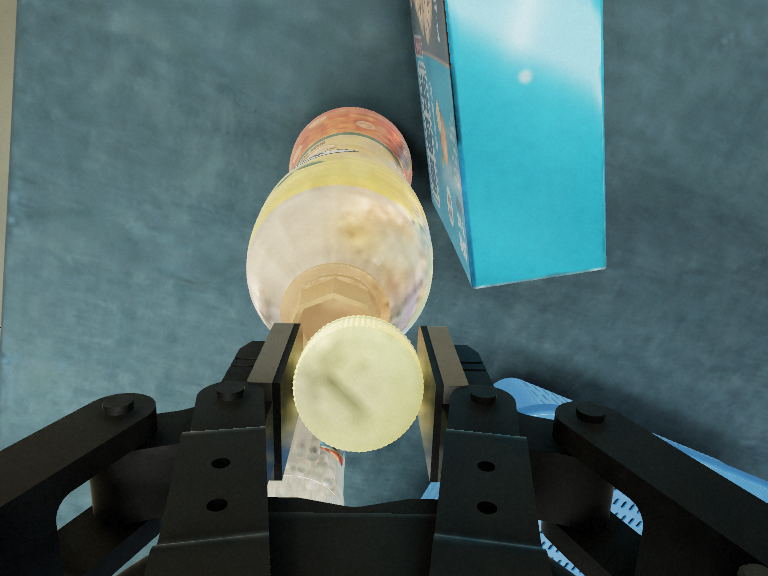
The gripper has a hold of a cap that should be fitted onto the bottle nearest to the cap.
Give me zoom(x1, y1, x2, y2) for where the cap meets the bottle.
zoom(230, 310, 460, 540)
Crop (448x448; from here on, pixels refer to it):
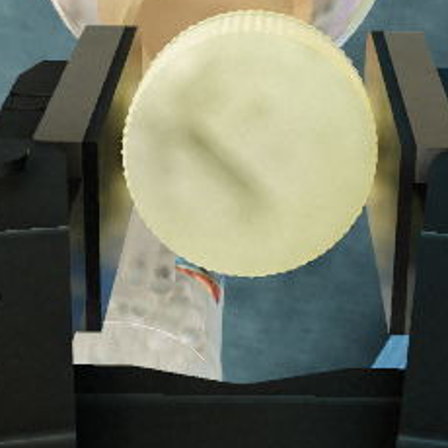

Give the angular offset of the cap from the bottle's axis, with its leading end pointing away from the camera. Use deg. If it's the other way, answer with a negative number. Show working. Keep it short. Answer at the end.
Leading end at (251, 129)
10 mm back along its center line: (252, 147)
If it were straight, that would be at (252, 174)
The difference has a component of 24.4 px nearer to the camera
At about 7.18 px/mm, that's 24.4 / 7.18 = 3.4 mm
Its rear end leans asin(3.4 / 10) = 20° that way, so its leading end points further from the camera
Final answer: 20

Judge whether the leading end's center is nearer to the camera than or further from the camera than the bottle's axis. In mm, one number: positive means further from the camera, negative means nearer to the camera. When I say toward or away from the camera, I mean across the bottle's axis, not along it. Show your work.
Leading end at (251, 129), bottle at (202, 49)
Gap along the axis ≈ 18.0 mm
Pushed straight on, it lands at (250, 60)
Its miss has a component of 10.8 px further from the camera
Scale that way ≈ 6.33 px/mm
Offset = 10.8 / 6.33 = 1.7 mm
Final answer: 1.7

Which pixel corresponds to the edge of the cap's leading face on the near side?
(255, 9)

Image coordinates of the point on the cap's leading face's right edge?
(372, 131)

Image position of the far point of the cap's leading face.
(248, 247)

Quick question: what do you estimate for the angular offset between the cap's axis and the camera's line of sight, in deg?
12°

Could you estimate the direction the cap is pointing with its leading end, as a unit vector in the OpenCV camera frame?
[-0.04, -0.07, 1.00]

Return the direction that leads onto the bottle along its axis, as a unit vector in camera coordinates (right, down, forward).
[-0.05, -0.40, 0.91]

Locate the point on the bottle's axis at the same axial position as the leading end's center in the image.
(198, 117)

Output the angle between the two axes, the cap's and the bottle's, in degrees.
20°
